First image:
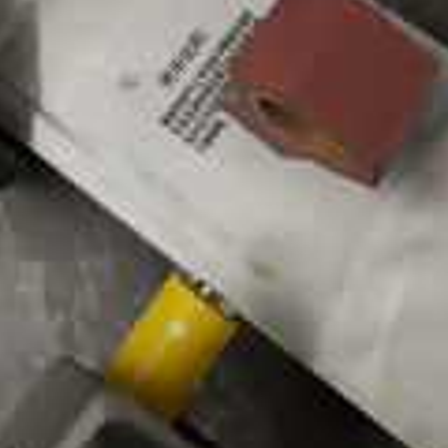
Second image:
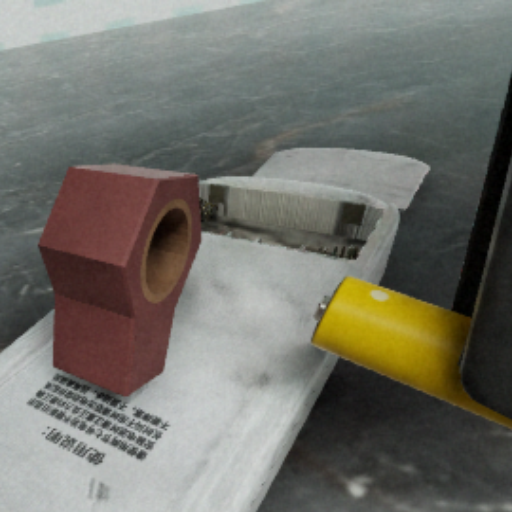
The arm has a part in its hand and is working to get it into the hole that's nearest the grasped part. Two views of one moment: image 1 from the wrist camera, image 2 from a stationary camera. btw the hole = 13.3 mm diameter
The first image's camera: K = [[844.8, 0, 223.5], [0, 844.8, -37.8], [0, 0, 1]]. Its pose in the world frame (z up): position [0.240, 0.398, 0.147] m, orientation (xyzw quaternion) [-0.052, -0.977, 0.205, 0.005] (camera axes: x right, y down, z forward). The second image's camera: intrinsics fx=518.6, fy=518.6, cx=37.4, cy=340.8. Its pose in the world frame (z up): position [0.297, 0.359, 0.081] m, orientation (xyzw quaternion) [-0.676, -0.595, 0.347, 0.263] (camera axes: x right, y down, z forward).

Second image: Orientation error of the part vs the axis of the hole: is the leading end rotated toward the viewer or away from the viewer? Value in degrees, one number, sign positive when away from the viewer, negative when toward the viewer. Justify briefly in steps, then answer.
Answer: If it were straight, the part would be seen about 81° from end-on
It's seen about 85° from end-on
Its tail end leans 85 - 81 = 4° away from the viewer, so its leading end points toward the viewer
Final answer: -4
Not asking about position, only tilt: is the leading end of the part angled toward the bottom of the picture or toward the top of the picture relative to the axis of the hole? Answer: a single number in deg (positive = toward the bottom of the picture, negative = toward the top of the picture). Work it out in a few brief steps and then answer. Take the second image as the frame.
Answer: Leading end at (318, 306)
10 mm back along its center line: (400, 338)
If it were straight, that would be at (405, 328)
The difference has a component of 11.1 px toward the bottom of the picture
At about 8.21 px/mm, that's 11.1 / 8.21 = 1.4 mm
Its tail end leans asin(1.4 / 10) = 8° that way, so its leading end points toward the top of the picture
Final answer: -8
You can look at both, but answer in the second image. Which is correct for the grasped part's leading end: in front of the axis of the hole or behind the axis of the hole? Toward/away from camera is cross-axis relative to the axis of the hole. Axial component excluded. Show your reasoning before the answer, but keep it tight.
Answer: The second image: leading end at (318, 306), hole at (167, 252)
The first image: leading end at (213, 286), hole at (300, 130)
Let g be the gap along the axis, d the offset away from the second image's camera, and s the offset downward in the second image
s ≈ 2.5 mm
In the second image it looks 21.2 mm out along the axis: 0.91 g + 0.41 d - 0.01 s = 21.2
In the first image it looks 2.1 mm across the axis (right is positive): 0.86 d - 0.51 s = 2.1
Solving: g = 21.6 mm, d = 3.9 mm
Final answer: behind
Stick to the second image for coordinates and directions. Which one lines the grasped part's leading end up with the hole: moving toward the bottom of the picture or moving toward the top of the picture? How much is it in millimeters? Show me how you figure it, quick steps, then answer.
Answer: Leading end at (318, 306), hole at (167, 252)
Gap along the axis ≈ 21.4 mm
Pushed straight in, it lands at (173, 270)
Its miss has a component of 16.7 px toward the bottom of the picture
Scale that way ≈ 6.61 px/mm
Offset = 16.7 / 6.61 = 2.5 mm
Final answer: up, 2.5 mm
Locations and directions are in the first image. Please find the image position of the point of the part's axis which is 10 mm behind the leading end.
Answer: (164, 356)
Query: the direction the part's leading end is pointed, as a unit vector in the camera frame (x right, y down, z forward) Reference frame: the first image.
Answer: [0.60, -0.78, 0.17]
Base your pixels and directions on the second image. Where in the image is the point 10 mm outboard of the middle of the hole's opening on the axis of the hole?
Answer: (232, 267)
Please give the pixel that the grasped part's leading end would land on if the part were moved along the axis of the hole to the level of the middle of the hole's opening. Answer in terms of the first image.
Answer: (309, 146)
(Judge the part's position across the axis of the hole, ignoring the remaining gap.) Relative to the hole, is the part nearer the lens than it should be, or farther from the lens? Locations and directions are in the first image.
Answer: Farther
